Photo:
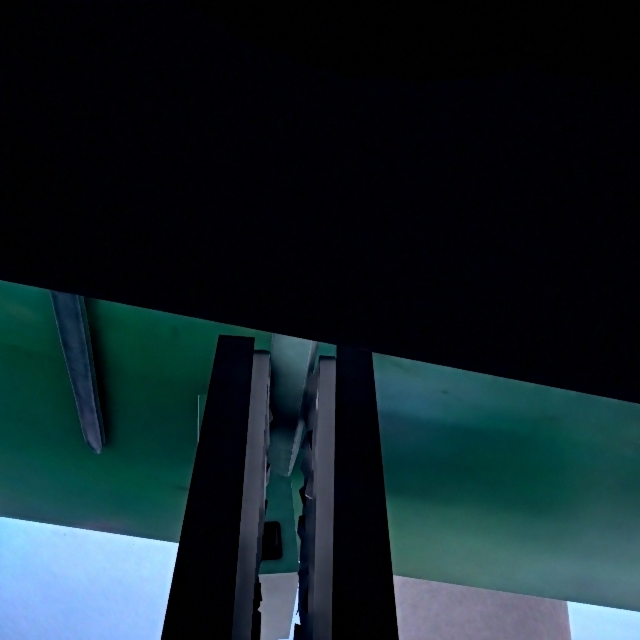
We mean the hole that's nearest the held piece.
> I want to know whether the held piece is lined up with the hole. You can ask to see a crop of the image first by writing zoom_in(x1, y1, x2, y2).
zoom_in(170, 310, 490, 630)
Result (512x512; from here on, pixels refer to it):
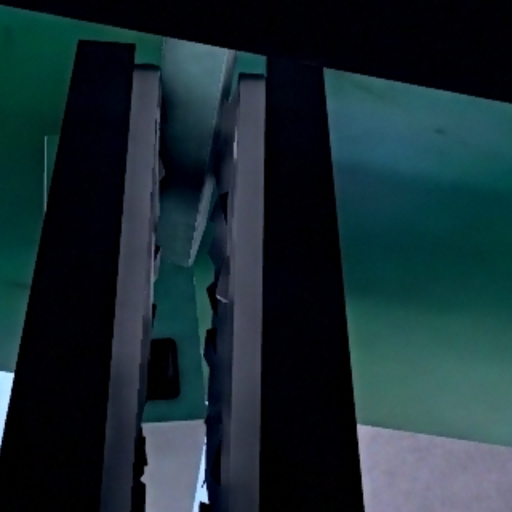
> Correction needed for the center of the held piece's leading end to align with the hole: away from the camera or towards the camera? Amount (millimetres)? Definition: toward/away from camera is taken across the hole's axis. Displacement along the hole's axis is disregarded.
away, 0.6 mm
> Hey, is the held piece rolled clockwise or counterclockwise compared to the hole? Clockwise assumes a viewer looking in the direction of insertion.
clockwise
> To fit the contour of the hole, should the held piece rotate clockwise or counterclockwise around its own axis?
counterclockwise
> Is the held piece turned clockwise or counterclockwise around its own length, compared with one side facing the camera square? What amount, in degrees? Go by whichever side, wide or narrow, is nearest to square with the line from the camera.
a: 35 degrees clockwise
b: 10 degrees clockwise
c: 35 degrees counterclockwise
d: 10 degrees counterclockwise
b
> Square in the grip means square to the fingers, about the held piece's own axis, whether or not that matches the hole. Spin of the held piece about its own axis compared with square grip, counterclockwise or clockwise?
clockwise
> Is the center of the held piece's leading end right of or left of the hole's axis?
right
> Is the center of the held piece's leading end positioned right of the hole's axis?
yes
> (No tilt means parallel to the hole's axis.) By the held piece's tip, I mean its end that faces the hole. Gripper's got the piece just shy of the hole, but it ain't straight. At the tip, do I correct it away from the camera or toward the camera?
Toward
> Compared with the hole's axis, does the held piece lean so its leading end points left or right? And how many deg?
left, 1 degree
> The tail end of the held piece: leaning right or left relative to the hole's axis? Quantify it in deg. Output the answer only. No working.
right, 1 degree
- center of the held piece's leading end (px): (173, 238)
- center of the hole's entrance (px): (147, 369)
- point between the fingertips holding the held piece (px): (192, 103)
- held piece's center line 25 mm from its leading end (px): (196, 83)
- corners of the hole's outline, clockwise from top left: (120, 346), (170, 343), (174, 392), (122, 395)
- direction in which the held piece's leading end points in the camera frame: [-0.12, 0.64, 0.76]
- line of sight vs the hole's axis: 27 degrees
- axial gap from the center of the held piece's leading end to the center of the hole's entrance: 27.7 mm
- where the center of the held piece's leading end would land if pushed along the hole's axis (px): (160, 375)
